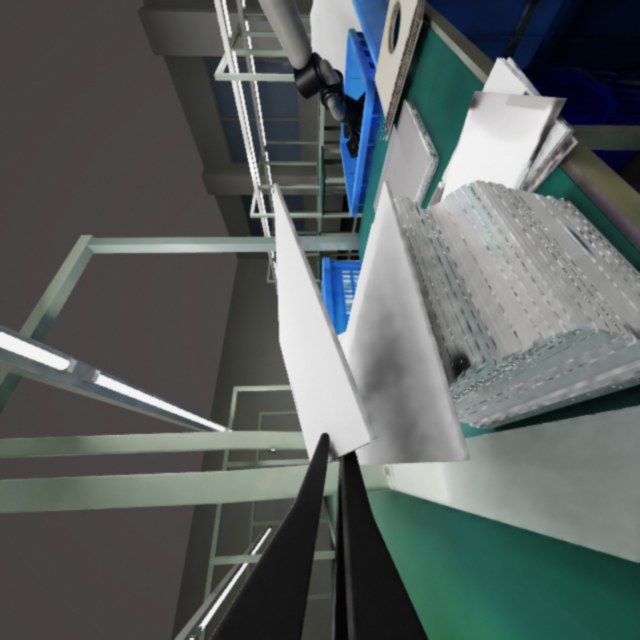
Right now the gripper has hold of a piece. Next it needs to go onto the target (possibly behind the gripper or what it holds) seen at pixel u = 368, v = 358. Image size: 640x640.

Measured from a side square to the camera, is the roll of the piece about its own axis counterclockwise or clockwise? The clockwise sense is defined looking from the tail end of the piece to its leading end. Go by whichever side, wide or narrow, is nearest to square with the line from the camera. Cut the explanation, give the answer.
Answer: Counterclockwise

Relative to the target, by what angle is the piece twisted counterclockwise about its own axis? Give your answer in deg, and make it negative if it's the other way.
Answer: 2

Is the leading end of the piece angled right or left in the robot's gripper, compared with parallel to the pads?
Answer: Right

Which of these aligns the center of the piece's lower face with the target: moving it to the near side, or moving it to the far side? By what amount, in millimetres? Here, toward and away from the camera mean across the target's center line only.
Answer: Hard to tell from this view: somewhere between 7.0 mm to the near side and 4.0 mm to the far side. I'd look again from closer, or from another side.

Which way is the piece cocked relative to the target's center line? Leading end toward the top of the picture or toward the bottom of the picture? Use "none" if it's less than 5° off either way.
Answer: Up

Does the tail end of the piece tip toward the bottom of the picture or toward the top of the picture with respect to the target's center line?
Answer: Down

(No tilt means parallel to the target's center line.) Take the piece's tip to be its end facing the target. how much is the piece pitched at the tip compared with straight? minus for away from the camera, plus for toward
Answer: -11°

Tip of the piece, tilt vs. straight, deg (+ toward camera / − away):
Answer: -11°
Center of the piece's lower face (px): (300, 360)
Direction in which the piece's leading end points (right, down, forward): [0.95, -0.19, 0.26]
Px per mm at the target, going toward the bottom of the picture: 1.7
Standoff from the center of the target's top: 40.5 mm
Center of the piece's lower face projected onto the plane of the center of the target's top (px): (367, 359)
